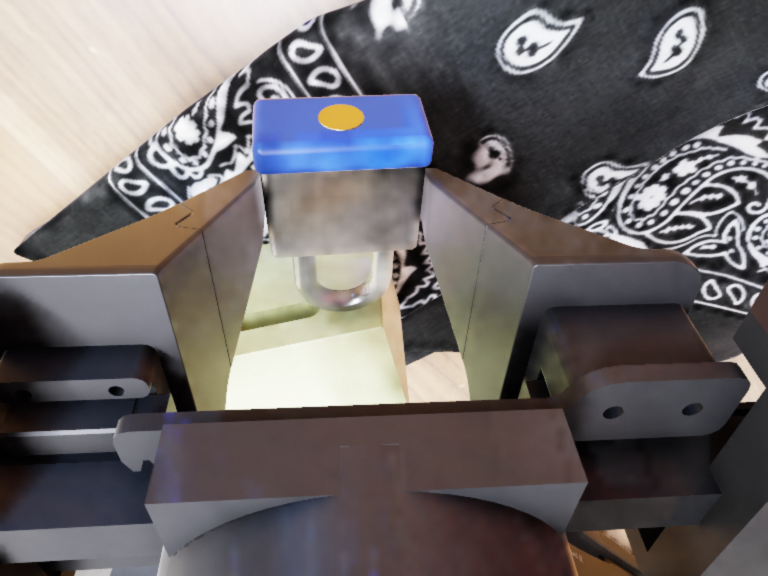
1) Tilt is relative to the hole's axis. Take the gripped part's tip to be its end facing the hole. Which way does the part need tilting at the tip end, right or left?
Right

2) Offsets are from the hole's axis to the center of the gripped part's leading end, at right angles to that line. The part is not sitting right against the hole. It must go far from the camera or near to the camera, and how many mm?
Far from the camera, by 12.9 mm.

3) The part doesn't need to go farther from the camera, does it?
Yes, it does.

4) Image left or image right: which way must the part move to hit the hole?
Image left

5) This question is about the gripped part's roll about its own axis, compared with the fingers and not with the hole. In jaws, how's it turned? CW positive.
-3°

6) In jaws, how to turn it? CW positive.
+3°

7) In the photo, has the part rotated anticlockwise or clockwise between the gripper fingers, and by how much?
It has rotated 3° anticlockwise between the fingers.

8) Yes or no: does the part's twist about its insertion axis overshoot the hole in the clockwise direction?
No

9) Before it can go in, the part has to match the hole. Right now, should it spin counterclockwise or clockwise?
clockwise

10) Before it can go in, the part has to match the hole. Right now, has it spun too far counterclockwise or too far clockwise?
counterclockwise

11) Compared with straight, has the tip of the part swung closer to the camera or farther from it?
farther
